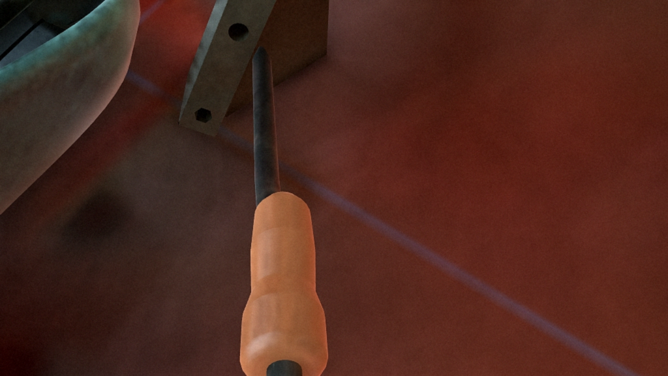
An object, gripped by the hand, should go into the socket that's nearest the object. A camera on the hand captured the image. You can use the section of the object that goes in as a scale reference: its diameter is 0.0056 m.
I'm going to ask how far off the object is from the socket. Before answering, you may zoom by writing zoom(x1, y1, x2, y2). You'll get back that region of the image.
zoom(190, 10, 300, 120)
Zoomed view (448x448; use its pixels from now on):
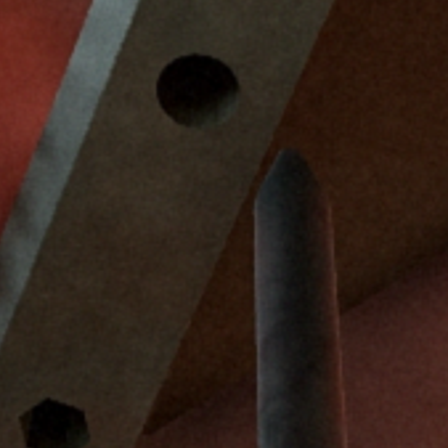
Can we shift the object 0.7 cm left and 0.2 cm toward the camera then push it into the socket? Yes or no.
No. Tilt the object's back end 3° away from the camera, pivoting on its leading end. Then make that move, and push it straight in.
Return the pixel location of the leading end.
[290, 159]
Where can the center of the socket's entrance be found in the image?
[198, 91]
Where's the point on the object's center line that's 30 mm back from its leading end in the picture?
[293, 362]
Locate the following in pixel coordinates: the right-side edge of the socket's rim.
[240, 95]
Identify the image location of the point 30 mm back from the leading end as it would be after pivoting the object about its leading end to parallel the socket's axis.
[281, 383]
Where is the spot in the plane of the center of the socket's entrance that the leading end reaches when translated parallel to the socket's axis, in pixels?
[291, 130]
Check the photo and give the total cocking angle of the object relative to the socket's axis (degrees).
3°
